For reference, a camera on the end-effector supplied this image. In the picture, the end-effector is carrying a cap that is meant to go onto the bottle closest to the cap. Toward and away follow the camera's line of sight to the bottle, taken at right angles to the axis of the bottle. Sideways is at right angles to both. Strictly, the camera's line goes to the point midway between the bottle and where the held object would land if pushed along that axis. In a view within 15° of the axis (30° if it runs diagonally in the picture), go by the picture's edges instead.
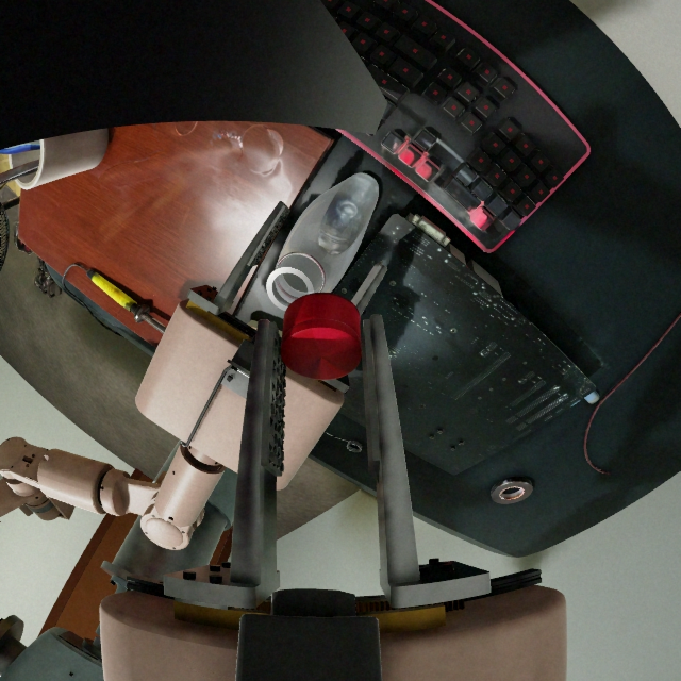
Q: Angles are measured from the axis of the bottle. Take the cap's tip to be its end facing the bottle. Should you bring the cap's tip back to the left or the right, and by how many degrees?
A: The right, 17°
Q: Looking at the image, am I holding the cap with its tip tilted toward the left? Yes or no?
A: Yes
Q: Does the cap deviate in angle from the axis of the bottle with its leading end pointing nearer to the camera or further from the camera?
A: Nearer
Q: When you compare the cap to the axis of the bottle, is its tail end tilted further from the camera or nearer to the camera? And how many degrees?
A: Further, 7°
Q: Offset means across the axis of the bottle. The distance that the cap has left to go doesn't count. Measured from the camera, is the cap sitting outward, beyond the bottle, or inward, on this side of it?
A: Inward
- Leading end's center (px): [322, 321]
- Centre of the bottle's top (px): [289, 290]
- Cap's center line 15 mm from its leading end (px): [321, 350]
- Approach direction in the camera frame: [0.19, -0.54, 0.82]
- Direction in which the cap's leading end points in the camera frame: [-0.01, -0.74, 0.67]
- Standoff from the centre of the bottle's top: 34.6 mm
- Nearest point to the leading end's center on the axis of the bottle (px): [264, 325]
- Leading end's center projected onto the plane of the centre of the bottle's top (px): [339, 285]
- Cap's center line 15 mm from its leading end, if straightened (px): [312, 342]
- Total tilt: 18°
